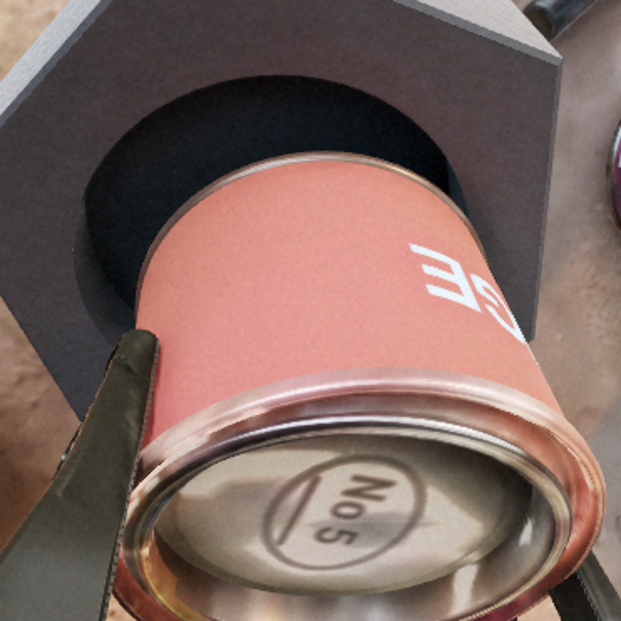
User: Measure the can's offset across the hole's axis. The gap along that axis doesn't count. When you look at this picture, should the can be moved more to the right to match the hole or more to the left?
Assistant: left
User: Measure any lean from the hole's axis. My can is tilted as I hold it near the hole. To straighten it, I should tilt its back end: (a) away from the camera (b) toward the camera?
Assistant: a
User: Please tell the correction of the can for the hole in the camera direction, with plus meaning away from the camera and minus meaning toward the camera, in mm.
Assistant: -11.8 mm
